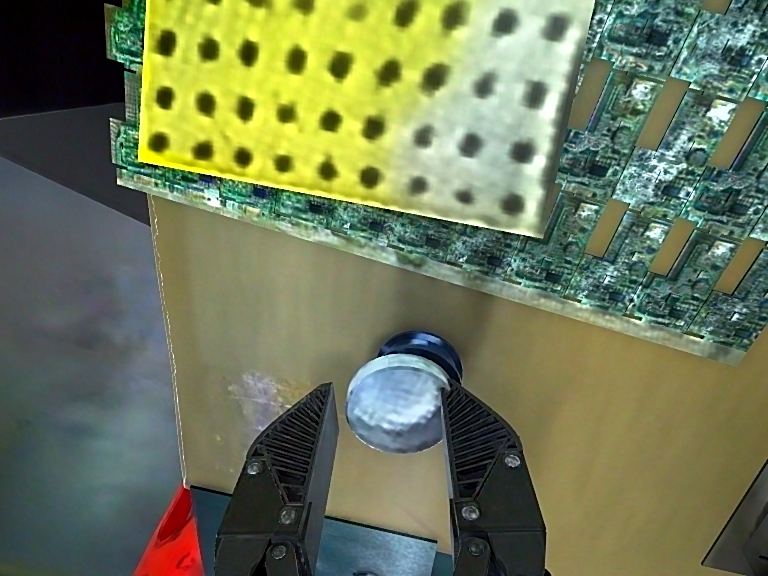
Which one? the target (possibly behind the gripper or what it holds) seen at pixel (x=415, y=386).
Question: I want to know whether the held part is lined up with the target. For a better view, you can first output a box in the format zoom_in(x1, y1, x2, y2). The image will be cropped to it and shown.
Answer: zoom_in(240, 270, 470, 500)
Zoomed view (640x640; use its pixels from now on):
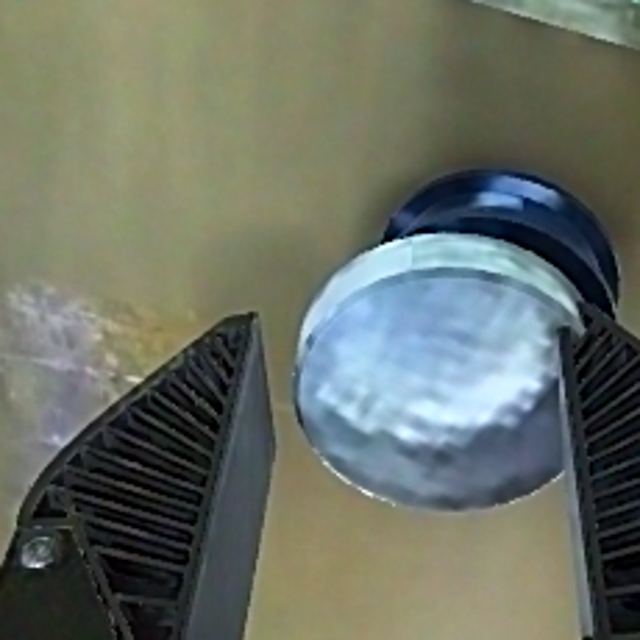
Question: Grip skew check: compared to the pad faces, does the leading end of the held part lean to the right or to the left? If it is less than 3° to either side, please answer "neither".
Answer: neither
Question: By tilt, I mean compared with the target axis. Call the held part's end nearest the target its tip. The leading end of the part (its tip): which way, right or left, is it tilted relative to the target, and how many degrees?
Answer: Left, 9°
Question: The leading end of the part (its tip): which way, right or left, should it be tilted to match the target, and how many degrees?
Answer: Right, 9°
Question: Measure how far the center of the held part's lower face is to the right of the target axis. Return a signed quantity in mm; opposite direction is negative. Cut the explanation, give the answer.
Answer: -4.9
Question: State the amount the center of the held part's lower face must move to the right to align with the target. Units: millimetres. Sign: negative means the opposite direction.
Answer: +4.9
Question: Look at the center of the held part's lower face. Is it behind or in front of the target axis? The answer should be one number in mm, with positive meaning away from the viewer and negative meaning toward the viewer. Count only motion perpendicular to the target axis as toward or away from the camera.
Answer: +1.0
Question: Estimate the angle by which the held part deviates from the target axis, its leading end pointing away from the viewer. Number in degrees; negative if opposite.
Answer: +2
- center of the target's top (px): (488, 324)
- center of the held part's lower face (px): (448, 358)
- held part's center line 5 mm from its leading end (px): (448, 380)
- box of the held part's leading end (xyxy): [298, 233, 599, 471]
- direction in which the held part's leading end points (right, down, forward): [0.02, -0.44, 0.90]
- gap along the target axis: 9.1 mm
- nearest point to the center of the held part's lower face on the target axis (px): (480, 361)
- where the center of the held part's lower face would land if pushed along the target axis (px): (457, 321)
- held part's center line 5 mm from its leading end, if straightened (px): (443, 379)
